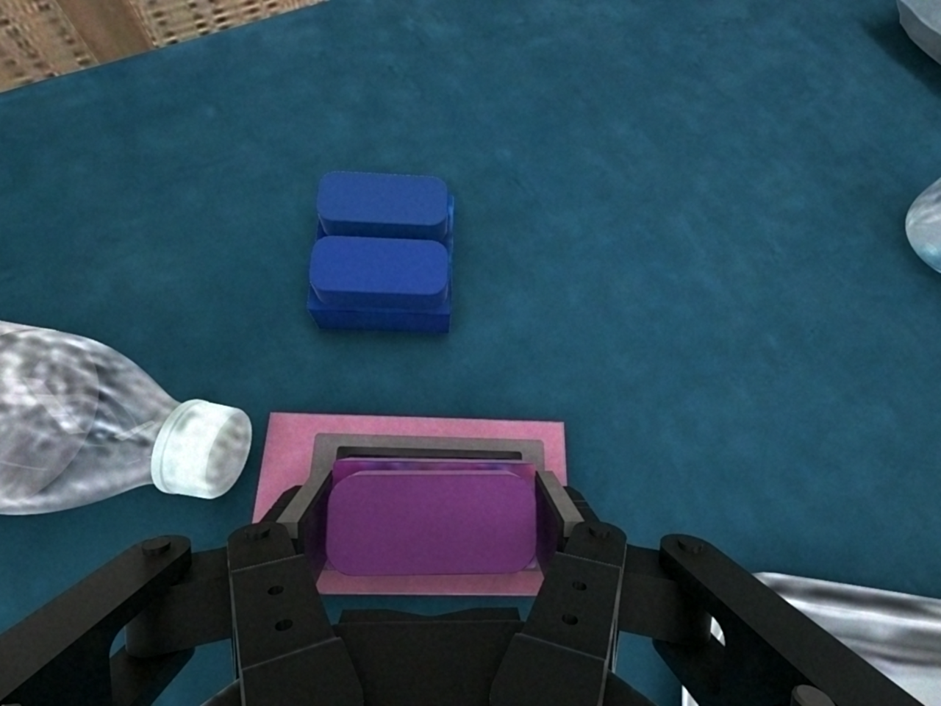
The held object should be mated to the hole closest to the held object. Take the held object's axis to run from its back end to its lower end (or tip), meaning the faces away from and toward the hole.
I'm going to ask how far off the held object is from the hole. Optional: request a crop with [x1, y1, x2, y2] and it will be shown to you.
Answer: [250, 286, 670, 706]
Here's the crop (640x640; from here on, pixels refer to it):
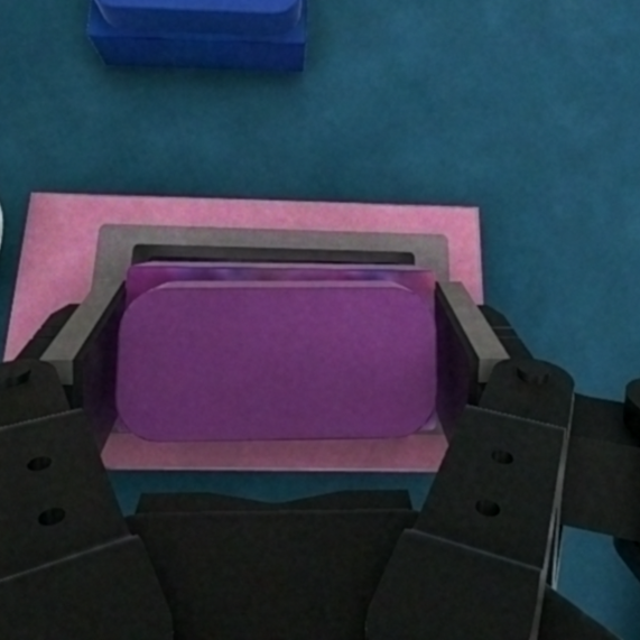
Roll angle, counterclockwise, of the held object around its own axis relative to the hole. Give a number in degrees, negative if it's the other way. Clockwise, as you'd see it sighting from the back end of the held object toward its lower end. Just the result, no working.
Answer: 1
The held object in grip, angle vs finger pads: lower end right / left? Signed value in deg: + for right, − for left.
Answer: 0
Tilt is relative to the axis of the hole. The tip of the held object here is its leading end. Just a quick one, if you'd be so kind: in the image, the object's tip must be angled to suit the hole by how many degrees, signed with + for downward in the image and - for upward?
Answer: +9°
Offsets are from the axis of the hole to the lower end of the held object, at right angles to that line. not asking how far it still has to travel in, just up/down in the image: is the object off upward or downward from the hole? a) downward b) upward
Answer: a
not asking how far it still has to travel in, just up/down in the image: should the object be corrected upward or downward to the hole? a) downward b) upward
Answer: b
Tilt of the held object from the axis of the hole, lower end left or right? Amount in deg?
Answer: 0°
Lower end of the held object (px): (283, 333)
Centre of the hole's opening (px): (272, 327)
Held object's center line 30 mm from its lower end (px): (283, 356)
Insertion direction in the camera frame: [-0.08, 0.34, 0.94]
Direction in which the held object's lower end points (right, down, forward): [-0.07, 0.18, 0.98]
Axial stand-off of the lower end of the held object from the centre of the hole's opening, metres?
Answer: Unclear when looking along the axis: probably 0.0000 to 0.0110 m. A look from the side would settle it.
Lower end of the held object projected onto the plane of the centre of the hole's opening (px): (282, 334)
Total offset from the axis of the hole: 0.0029 m
